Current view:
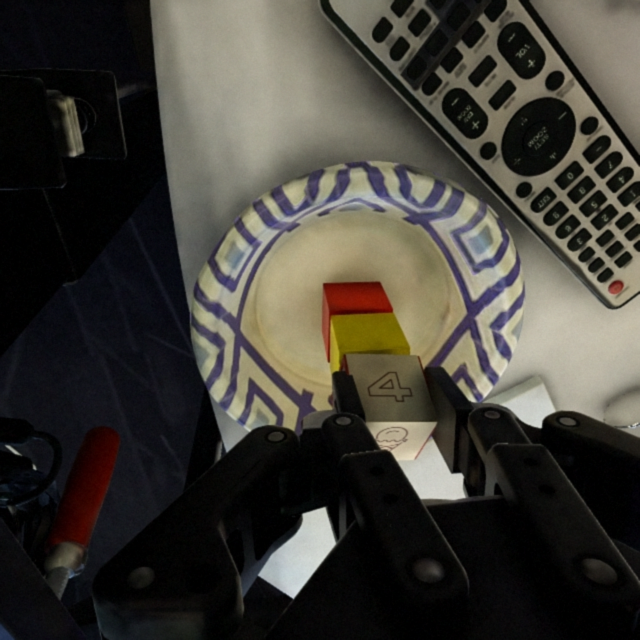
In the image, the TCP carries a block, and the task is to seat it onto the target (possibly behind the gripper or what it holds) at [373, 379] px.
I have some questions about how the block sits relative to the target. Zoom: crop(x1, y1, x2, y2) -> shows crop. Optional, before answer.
crop(260, 250, 490, 480)
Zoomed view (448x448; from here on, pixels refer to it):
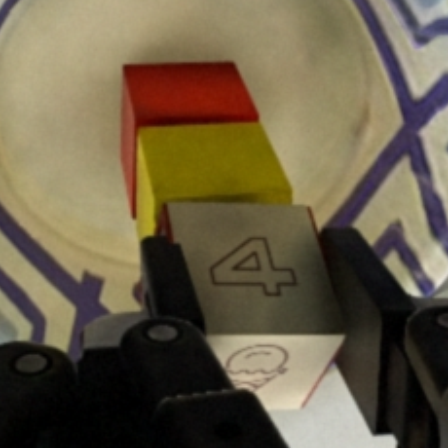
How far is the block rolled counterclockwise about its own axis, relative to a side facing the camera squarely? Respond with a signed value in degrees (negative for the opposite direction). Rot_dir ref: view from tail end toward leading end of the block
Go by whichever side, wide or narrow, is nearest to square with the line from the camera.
-21
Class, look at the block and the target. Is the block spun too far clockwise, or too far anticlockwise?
clockwise
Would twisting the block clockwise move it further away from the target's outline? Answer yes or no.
Yes
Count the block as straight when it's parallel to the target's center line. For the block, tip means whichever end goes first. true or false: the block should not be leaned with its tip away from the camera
false
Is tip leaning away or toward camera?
toward
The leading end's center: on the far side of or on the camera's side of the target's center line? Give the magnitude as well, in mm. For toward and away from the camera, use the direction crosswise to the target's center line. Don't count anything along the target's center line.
6 mm to the camera's side
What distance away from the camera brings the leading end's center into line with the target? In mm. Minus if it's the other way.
6
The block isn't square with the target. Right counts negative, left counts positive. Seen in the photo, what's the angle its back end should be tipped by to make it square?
-4°
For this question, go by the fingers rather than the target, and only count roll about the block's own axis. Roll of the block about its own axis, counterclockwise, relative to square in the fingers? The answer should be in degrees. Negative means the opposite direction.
-8
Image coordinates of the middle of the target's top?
(221, 251)
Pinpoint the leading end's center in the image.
(220, 245)
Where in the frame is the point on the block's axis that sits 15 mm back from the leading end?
(233, 309)
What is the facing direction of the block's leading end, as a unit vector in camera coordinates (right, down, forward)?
[-0.10, -0.73, 0.68]
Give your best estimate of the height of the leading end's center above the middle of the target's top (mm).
6
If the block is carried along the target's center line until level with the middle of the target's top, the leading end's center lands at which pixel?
(214, 229)
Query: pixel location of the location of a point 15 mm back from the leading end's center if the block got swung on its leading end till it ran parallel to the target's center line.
(235, 294)
